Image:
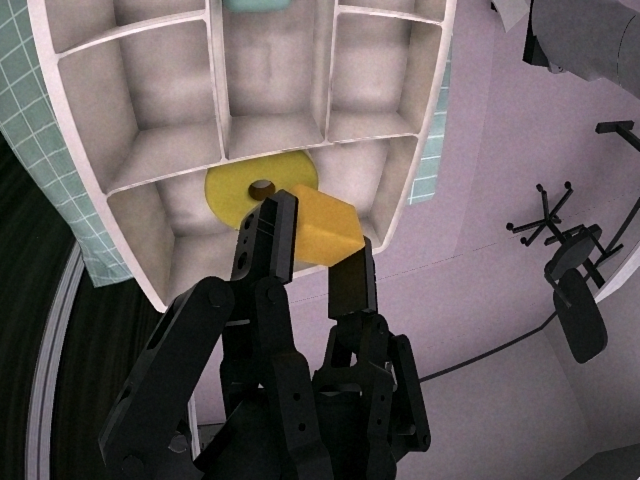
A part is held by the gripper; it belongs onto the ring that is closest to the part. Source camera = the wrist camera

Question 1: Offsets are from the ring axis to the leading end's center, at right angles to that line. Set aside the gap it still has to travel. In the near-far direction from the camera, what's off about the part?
It's too near the camera.
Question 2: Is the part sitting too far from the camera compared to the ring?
No
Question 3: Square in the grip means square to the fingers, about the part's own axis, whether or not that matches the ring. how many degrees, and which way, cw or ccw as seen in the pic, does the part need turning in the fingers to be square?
2° cw
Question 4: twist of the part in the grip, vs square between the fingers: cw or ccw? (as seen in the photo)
ccw
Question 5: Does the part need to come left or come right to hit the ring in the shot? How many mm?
Left, 22.9 mm
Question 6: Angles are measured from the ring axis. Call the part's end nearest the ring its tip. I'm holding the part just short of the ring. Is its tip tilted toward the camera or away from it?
Toward the camera.
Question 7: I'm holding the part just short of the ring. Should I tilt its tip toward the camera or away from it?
Away from the camera.
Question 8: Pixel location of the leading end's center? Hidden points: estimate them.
[311, 207]
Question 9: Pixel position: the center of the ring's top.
[262, 193]
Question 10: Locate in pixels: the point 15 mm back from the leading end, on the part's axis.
[316, 235]
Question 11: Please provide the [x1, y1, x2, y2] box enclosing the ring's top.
[205, 142, 318, 233]
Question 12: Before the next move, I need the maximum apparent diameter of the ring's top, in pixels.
113
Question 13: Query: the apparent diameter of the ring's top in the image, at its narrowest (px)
90
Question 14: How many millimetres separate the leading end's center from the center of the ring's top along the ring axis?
32.9 mm
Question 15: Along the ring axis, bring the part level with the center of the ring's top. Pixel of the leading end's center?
[300, 168]
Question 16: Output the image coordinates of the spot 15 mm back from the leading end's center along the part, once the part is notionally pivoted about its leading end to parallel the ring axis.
[317, 230]
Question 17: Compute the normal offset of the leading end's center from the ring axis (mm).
25.8
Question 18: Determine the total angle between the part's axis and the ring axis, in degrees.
14
